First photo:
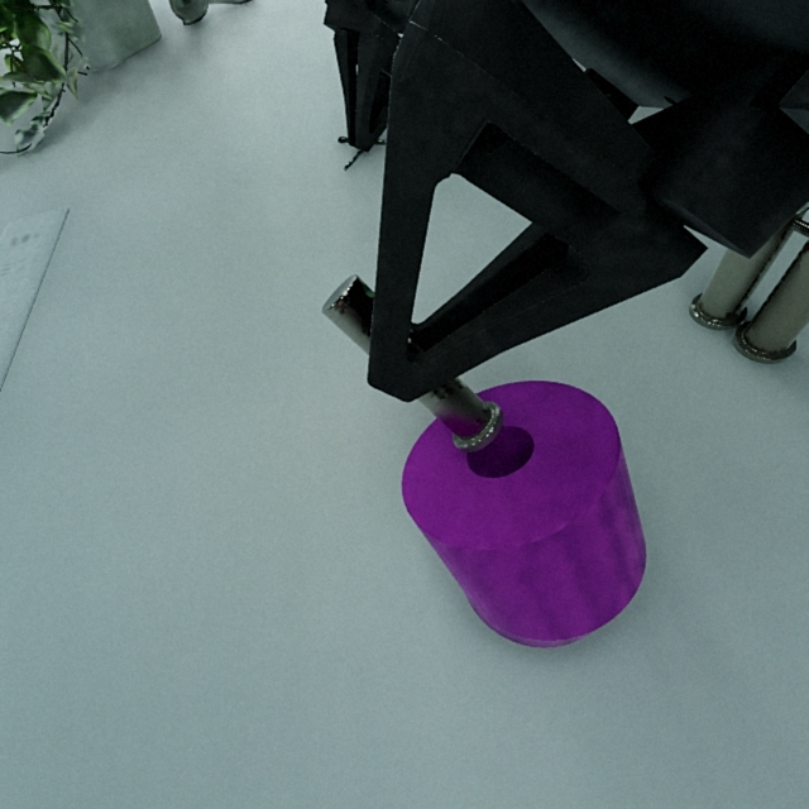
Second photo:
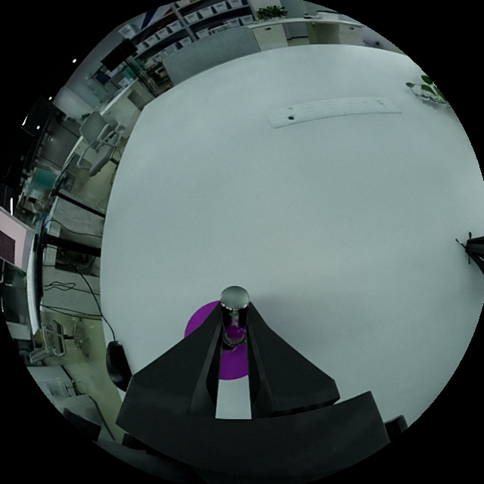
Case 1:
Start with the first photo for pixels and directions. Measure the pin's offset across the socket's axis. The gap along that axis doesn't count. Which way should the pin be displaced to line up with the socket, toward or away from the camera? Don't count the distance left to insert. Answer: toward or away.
toward
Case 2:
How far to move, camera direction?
8.0 mm toward the camera.
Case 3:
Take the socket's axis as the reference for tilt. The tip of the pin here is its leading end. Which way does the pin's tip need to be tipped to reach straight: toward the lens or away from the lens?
Away from the lens, by 4°.
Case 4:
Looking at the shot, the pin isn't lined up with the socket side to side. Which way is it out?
Left
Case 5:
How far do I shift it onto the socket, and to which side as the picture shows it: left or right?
2.5 mm to the right
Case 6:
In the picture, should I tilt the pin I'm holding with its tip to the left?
Yes
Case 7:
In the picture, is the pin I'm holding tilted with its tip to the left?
No
